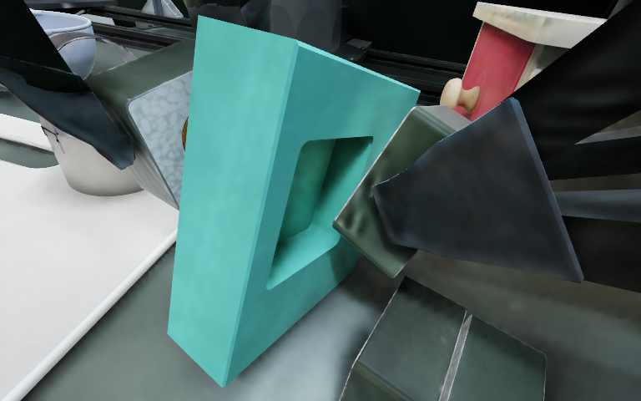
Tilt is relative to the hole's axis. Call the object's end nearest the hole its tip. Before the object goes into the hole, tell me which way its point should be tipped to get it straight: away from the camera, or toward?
Away
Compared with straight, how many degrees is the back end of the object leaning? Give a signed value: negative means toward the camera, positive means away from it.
+7°
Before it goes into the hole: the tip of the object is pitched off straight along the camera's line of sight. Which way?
Toward the lens
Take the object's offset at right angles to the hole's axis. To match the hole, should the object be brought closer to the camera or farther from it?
Closer
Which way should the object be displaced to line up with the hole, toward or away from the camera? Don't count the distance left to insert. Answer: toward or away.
toward
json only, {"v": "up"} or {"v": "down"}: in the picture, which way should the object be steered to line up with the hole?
{"v": "down"}
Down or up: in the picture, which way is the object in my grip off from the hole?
up
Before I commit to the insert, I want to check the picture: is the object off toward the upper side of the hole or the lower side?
It's off toward the upper side in the picture.
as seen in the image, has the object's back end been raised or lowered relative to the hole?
it's been lowered.
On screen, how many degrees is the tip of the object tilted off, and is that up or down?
12°, up
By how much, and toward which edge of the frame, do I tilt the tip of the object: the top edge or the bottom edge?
12° toward the bottom edge
